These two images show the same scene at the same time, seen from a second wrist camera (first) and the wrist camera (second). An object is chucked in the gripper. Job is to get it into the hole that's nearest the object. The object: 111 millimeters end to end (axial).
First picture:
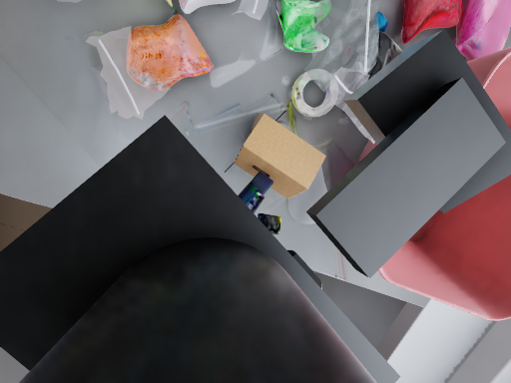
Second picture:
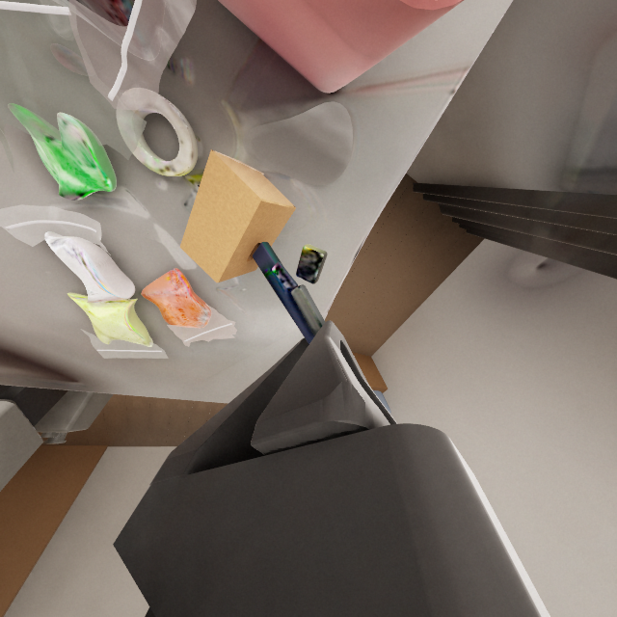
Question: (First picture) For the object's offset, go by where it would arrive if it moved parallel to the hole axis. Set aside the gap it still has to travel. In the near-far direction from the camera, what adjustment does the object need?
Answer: Move it farther from the camera.

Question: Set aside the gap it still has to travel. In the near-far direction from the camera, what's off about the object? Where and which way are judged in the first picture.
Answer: It's too near the camera.

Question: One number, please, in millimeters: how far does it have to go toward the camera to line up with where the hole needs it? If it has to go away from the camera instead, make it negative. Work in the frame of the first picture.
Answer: -2.0 mm

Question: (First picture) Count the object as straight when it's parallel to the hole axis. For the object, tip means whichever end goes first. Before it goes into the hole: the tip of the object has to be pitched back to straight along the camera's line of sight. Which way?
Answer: Toward the lens

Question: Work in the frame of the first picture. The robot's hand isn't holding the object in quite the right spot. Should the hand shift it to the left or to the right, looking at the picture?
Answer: It should shift it to the left.

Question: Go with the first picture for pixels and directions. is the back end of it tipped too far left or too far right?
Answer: left

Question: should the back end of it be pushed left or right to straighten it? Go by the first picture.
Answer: right

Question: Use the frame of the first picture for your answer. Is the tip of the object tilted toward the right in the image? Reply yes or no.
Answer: yes
